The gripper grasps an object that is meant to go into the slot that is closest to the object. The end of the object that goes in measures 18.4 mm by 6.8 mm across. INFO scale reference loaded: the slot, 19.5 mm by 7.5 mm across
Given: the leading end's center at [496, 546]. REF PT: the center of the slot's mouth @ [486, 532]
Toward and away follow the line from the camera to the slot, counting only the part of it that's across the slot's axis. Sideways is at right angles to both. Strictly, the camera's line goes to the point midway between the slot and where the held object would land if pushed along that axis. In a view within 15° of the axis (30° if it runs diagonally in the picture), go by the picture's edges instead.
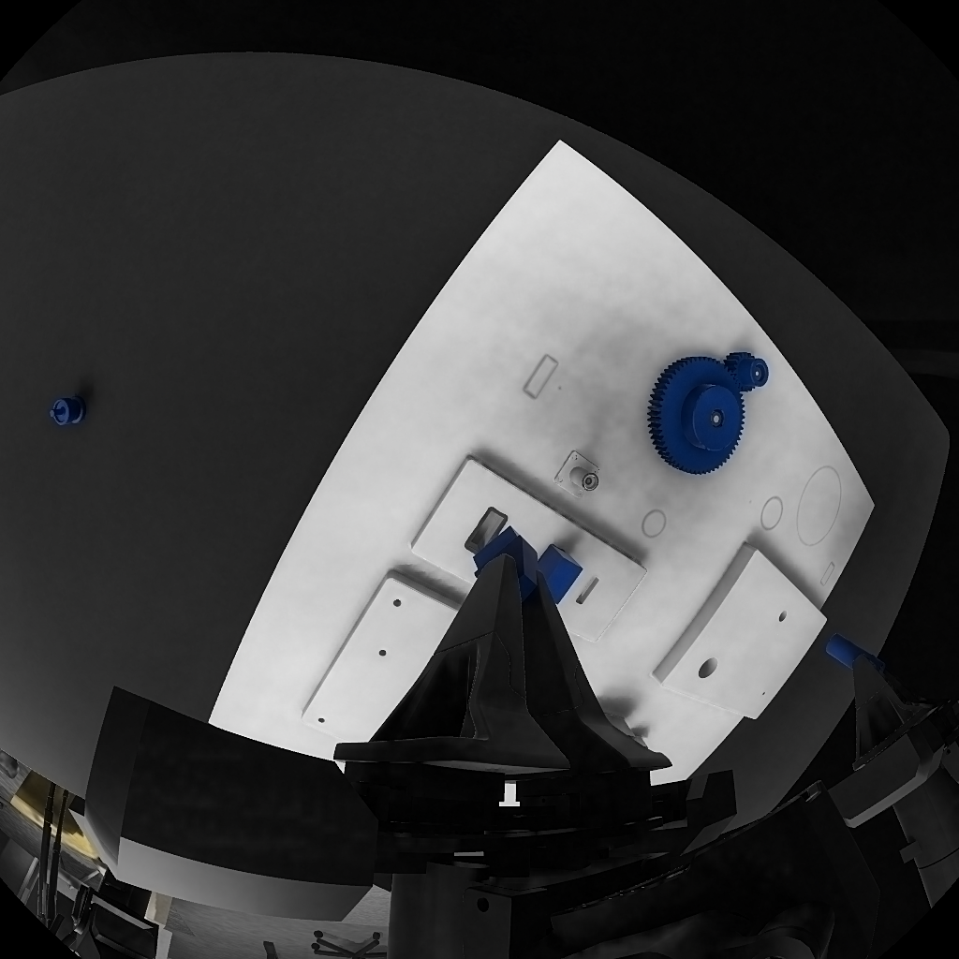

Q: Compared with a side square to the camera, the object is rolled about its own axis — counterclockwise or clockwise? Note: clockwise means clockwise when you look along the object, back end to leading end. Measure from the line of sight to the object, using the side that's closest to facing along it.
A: Counterclockwise
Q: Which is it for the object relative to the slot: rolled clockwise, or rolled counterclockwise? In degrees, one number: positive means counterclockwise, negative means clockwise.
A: -14.5
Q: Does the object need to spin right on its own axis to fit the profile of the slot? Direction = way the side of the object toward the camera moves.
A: No
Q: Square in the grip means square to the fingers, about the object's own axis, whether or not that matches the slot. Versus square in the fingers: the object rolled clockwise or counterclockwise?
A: Clockwise
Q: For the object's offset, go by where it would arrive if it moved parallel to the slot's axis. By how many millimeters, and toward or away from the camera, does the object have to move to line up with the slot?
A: 7.7 mm away from the camera.
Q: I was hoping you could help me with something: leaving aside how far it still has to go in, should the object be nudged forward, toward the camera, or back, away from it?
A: back
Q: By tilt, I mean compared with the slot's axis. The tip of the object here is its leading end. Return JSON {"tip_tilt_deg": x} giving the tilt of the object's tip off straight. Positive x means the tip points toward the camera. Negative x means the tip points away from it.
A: {"tip_tilt_deg": 12.9}
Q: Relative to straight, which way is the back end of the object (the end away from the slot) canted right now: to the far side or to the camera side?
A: Far side
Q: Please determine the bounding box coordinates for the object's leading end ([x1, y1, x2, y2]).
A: [472, 525, 520, 566]
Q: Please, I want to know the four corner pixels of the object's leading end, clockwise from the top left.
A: [472, 557], [510, 525], [520, 535], [483, 566]
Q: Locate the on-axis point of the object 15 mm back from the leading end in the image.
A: [509, 570]
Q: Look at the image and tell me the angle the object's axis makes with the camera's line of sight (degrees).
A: 38.1
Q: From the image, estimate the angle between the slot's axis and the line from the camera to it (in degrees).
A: 22.8
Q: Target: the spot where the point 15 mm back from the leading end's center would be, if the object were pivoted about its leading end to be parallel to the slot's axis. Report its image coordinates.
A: [506, 562]
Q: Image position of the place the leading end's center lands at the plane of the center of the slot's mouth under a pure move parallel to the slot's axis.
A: [479, 517]
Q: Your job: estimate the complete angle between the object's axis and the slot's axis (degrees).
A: 13.0
